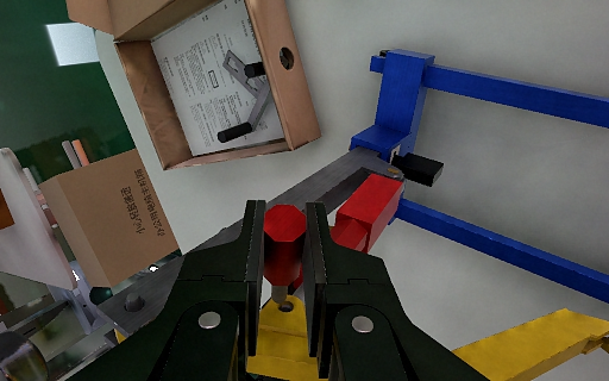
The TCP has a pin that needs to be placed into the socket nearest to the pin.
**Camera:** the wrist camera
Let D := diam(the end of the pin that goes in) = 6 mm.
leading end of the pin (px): (278, 298)
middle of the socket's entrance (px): (286, 305)
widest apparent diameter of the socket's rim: 16 px
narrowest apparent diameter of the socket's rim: 11 px
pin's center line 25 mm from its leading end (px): (280, 270)
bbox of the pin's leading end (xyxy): [272, 291, 285, 304]
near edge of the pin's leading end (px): (278, 304)
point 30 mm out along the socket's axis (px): (290, 248)
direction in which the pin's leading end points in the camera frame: [-0.08, 0.59, 0.80]
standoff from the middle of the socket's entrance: 0.0113 m
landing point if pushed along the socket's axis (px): (277, 318)
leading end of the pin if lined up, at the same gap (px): (287, 285)
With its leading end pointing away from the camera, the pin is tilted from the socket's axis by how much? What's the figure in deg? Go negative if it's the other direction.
25
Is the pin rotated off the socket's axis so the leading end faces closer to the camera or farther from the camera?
farther
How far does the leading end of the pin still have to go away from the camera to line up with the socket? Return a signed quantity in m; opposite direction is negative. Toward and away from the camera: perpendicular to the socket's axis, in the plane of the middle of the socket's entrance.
0.0075
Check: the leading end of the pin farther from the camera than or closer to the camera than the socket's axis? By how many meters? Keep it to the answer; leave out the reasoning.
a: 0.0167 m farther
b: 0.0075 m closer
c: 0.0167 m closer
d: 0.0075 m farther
b
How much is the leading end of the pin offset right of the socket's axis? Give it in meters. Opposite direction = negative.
-0.0031
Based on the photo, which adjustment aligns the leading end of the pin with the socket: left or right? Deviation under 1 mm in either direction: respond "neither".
right
